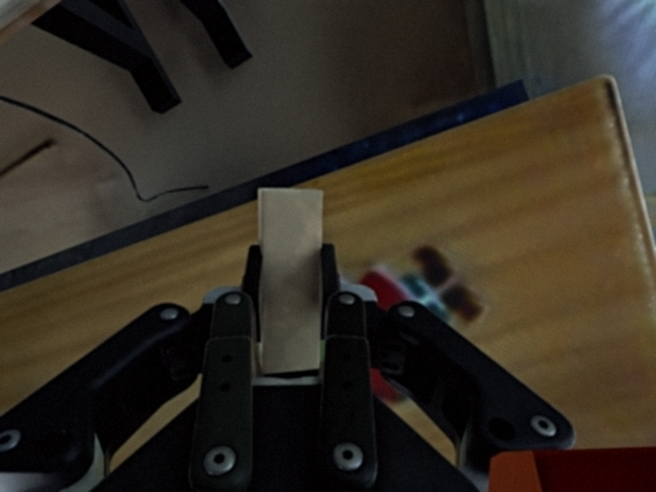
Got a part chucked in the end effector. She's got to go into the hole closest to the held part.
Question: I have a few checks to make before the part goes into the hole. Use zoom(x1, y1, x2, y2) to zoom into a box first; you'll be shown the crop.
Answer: zoom(100, 160, 400, 460)
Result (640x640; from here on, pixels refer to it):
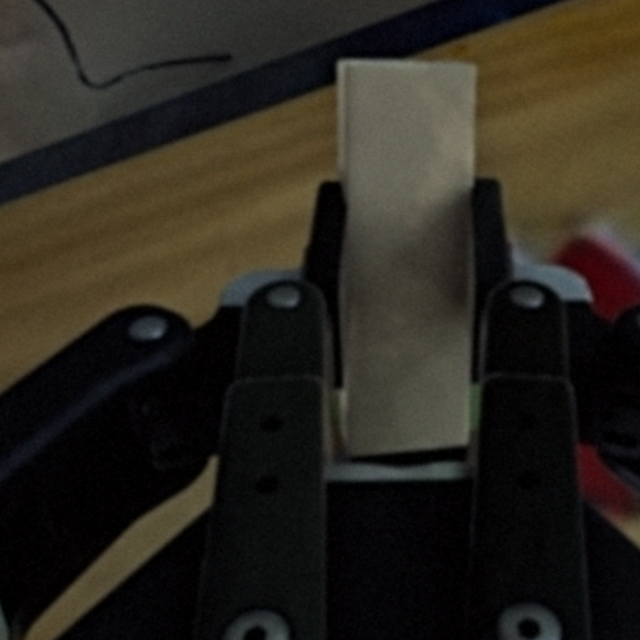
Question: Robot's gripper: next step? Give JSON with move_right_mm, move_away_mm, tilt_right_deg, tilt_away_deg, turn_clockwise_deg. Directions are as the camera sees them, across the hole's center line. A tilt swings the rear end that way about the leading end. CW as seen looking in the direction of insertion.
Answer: {"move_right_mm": 0.3, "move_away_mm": 0.4, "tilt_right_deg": 0, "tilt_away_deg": 2, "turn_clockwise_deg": 18}
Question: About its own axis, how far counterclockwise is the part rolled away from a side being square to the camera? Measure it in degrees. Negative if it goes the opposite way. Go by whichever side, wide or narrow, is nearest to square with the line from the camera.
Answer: 10
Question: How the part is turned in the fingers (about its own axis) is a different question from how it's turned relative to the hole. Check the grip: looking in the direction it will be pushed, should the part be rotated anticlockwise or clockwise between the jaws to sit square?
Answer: It should be rotated clockwise between the jaws.
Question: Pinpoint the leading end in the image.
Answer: (403,436)
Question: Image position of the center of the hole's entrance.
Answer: (404,446)
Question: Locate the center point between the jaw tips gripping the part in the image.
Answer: (410,218)
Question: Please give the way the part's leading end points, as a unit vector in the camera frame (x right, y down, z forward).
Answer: [-0.02, 0.99, 0.17]
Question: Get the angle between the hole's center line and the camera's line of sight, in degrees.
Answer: 65
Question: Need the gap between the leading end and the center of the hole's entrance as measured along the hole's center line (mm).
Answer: 2.5
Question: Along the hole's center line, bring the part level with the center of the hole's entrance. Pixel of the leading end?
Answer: (403,447)
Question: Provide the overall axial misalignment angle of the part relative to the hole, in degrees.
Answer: 2
